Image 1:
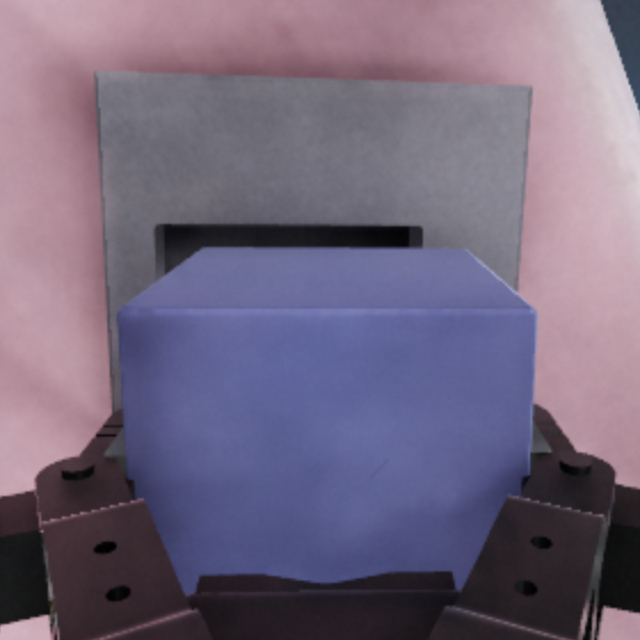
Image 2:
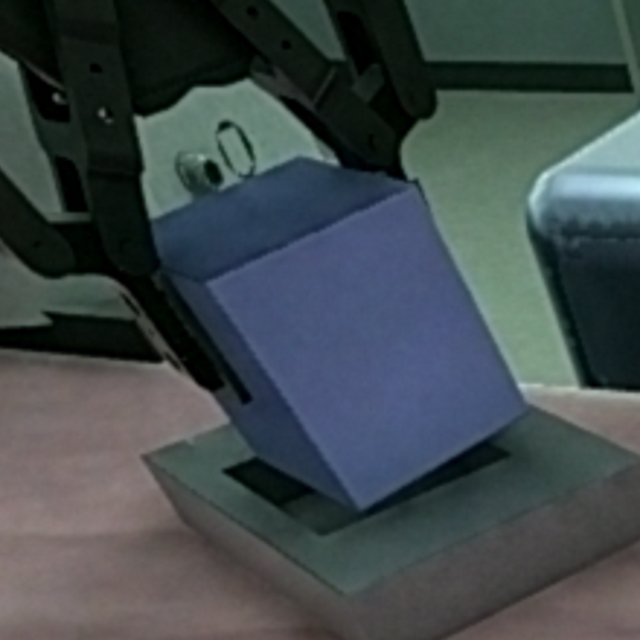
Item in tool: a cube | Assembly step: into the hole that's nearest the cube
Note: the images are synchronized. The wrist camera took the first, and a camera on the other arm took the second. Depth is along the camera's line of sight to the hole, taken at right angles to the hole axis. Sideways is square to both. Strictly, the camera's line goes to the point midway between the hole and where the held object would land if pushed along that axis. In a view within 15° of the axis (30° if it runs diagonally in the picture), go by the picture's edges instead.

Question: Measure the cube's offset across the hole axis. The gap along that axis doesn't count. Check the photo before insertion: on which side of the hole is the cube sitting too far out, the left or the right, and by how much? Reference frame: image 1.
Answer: The right, 9.9 mm
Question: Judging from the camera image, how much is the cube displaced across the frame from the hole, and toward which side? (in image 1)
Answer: 9.9 mm toward the right
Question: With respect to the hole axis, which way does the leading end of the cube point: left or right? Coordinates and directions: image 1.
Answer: right
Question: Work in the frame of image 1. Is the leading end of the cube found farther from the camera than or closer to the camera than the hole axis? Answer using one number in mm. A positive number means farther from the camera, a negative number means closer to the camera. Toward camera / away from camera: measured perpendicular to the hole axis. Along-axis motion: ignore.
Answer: 6.3
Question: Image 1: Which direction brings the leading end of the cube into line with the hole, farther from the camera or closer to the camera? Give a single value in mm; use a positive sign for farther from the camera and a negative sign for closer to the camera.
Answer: -6.3
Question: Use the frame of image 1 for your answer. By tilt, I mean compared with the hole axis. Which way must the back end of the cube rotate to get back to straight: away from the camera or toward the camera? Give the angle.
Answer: Away from the camera, 3.2°
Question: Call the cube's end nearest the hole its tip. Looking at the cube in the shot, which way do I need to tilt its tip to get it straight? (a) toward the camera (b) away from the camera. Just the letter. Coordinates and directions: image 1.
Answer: a
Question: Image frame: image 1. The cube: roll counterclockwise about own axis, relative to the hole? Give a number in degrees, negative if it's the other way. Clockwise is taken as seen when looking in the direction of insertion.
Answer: 0.9
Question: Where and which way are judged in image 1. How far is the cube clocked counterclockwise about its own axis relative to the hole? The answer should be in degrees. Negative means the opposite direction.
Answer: 0.9
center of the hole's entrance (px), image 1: (291, 360)
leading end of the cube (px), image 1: (334, 383)
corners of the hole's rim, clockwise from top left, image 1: (153, 224), (423, 225), (412, 480), (163, 492)
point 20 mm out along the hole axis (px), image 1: (295, 388)
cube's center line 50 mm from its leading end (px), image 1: (331, 470)
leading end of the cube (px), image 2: (394, 435)
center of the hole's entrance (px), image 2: (366, 462)
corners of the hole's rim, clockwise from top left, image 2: (219, 470), (404, 399), (513, 454), (321, 537)
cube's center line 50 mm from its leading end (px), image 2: (295, 277)
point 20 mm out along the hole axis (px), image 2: (336, 402)
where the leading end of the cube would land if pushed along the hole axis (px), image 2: (402, 454)
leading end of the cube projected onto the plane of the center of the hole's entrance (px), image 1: (332, 375)
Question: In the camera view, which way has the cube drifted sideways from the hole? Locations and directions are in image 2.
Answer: To the right
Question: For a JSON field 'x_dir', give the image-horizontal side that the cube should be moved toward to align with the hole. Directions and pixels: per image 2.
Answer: left
